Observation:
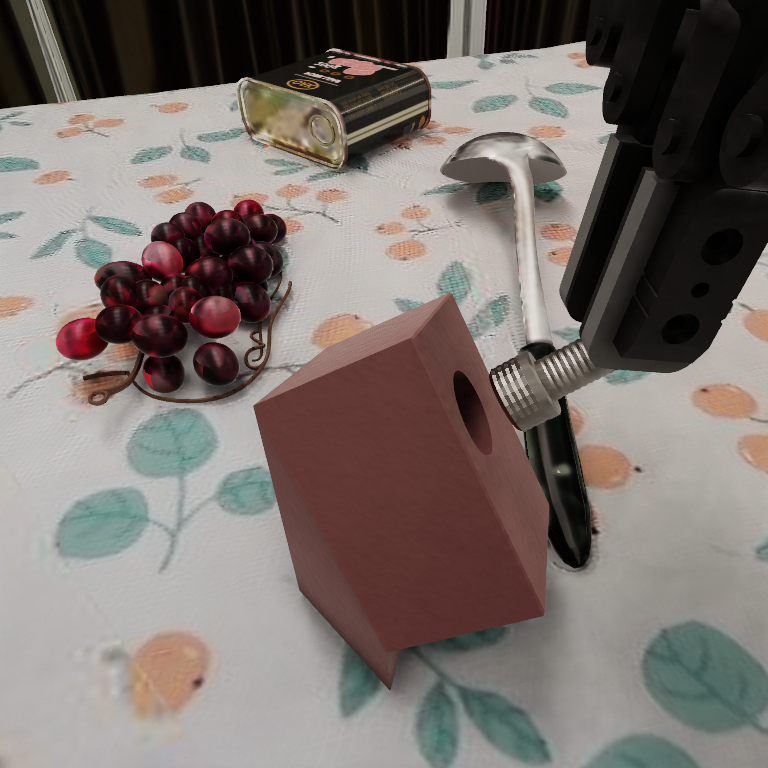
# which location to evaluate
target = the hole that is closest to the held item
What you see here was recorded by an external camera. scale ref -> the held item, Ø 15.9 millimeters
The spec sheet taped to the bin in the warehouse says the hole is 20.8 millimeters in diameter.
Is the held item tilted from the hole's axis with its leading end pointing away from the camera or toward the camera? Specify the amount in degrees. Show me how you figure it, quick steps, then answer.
If it were straight, the held item would be seen about 78° from end-on
It's seen about 81° from end-on
Its rear end leans 81 - 78 = 3° away from the camera, so its leading end points toward the camera
Answer: 3° toward
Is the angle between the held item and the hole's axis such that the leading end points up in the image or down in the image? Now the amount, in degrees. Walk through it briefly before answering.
Leading end at (504, 401)
10 mm back along its center line: (544, 381)
If it were straight, that would be at (546, 386)
The difference has a component of 5.5 px up in the image
At about 4.56 px/mm, that's 5.5 / 4.56 = 1.2 mm
Its rear end leans asin(1.2 / 10) = 7° that way, so its leading end points down in the image
Answer: 7° down
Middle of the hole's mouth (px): (473, 412)
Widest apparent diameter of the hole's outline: 91 px
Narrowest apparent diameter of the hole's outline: 24 px
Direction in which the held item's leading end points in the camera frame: [-0.83, 0.46, 0.31]
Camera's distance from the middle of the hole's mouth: 15.0 cm
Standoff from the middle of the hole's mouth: 7.8 mm
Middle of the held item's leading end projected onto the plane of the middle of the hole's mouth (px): (473, 413)
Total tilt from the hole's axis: 7°
